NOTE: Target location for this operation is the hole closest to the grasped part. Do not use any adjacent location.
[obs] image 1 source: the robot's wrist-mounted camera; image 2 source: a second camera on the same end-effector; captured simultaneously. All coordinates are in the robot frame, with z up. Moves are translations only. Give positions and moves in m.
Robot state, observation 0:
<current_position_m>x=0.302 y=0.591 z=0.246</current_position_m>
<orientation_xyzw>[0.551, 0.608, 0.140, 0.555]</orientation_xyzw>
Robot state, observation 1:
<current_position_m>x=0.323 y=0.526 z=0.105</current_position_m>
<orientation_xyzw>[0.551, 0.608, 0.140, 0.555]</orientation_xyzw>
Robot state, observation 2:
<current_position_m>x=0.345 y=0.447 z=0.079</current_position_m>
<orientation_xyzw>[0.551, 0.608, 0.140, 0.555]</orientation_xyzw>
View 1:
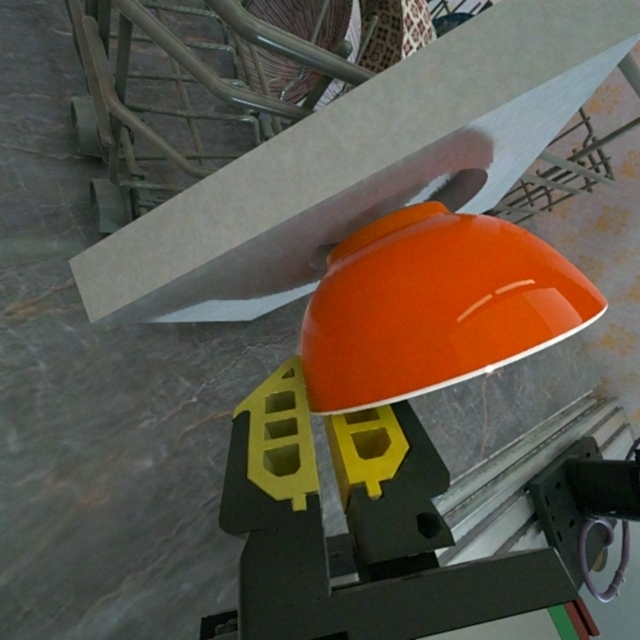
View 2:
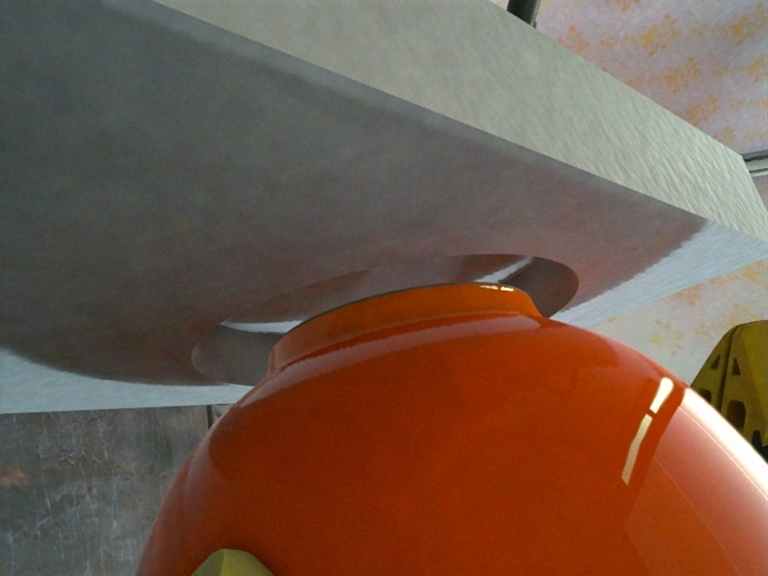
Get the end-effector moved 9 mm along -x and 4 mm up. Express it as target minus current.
x=-0.009 y=0.000 z=0.004
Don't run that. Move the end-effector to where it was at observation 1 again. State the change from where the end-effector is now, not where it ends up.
x=-0.022 y=0.079 z=0.026
